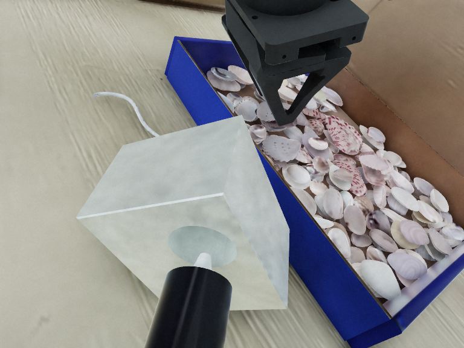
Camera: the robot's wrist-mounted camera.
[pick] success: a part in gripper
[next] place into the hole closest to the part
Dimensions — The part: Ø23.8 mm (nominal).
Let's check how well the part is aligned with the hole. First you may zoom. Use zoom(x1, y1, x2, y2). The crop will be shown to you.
zoom(80, 148, 280, 348)
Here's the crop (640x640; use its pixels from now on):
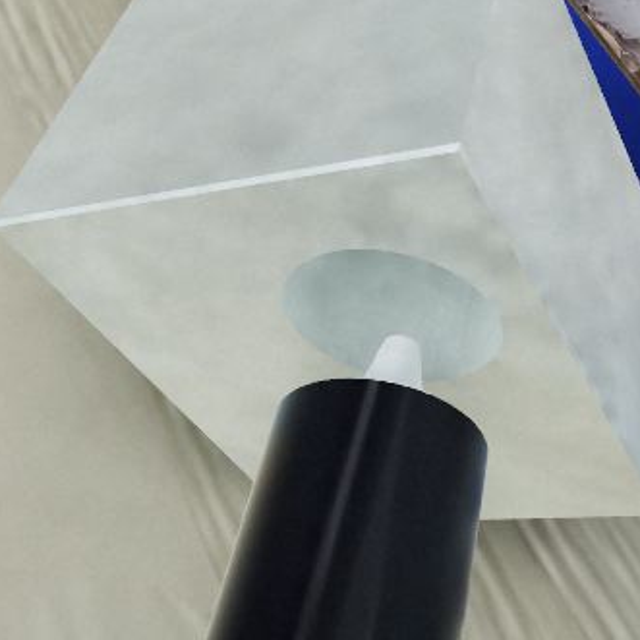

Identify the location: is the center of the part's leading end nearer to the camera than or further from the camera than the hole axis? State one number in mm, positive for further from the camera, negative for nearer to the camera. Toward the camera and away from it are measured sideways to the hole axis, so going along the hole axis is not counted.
2

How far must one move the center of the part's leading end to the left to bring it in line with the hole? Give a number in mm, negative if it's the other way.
2

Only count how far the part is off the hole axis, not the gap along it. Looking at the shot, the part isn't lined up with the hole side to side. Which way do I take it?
Left

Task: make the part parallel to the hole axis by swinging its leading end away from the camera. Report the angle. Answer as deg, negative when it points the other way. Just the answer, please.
-1

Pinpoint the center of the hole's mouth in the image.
(391, 320)

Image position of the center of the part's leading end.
(401, 346)

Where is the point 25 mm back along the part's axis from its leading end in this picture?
(354, 557)

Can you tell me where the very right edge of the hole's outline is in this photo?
(500, 346)

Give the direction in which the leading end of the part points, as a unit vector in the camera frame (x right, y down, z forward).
[0.13, -0.66, 0.74]

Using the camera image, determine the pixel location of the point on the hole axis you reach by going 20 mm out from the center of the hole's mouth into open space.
(349, 481)

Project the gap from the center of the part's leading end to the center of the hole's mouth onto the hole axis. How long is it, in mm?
2 mm

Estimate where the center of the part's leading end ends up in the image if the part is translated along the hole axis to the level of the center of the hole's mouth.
(404, 334)

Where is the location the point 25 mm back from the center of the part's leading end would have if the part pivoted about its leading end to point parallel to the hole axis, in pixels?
(349, 558)
